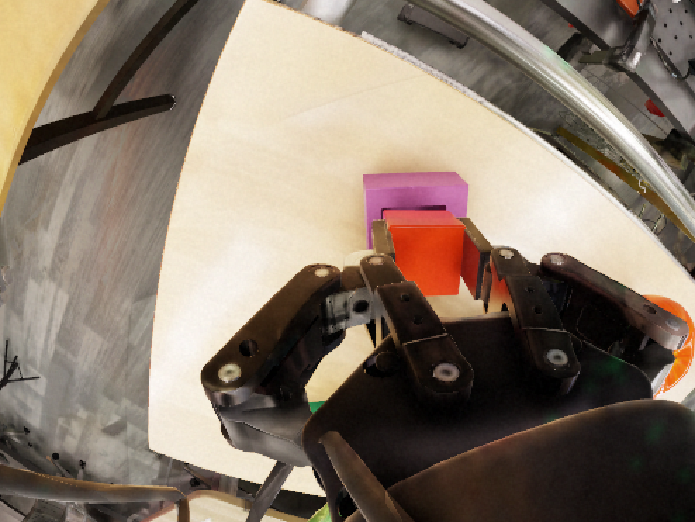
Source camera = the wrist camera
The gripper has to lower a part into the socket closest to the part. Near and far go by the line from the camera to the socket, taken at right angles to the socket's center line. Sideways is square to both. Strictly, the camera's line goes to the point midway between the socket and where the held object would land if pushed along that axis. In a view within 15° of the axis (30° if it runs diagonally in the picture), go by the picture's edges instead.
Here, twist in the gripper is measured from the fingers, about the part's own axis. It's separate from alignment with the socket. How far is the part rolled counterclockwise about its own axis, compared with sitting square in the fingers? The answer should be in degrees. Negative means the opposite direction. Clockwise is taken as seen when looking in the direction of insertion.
-2
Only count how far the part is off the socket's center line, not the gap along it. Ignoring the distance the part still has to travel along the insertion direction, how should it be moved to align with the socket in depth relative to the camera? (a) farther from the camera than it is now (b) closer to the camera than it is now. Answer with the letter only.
a
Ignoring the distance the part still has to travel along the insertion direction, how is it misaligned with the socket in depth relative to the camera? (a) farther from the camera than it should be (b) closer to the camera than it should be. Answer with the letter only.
b
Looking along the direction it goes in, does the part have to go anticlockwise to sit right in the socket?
Yes
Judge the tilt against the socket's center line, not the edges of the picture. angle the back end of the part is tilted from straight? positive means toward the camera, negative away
+8°
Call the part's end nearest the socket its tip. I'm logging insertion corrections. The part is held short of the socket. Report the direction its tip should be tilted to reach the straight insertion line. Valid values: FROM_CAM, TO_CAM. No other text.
TO_CAM
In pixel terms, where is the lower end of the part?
(415, 242)
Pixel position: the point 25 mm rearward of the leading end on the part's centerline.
(425, 261)
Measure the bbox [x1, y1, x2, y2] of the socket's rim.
[380, 205, 446, 266]
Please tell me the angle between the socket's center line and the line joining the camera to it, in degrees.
28°
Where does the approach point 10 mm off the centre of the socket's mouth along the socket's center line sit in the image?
(417, 245)
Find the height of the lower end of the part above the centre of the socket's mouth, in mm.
11 mm
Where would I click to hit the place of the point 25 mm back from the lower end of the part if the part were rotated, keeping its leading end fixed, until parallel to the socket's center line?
(425, 268)
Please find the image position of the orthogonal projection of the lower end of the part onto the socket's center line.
(417, 246)
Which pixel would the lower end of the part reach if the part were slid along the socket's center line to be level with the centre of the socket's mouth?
(411, 233)
